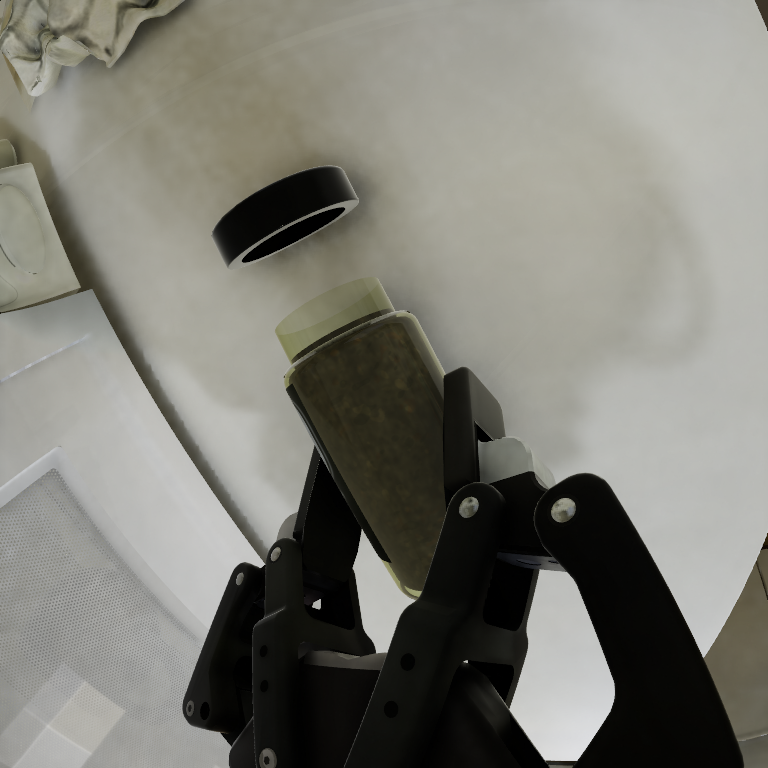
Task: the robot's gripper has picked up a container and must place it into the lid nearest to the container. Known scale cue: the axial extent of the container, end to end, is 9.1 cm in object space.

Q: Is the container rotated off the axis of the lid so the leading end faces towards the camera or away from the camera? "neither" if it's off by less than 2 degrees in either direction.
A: Away

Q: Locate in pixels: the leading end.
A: (327, 306)

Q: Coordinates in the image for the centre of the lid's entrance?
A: (293, 235)

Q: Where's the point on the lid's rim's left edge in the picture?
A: (242, 262)

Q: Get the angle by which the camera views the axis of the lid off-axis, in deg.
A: 82 degrees

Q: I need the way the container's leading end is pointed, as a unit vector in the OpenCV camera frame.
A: [-0.46, -0.89, -0.03]

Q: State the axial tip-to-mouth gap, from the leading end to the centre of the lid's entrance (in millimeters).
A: 24.4 mm

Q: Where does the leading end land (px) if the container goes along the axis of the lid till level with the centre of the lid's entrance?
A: (290, 235)
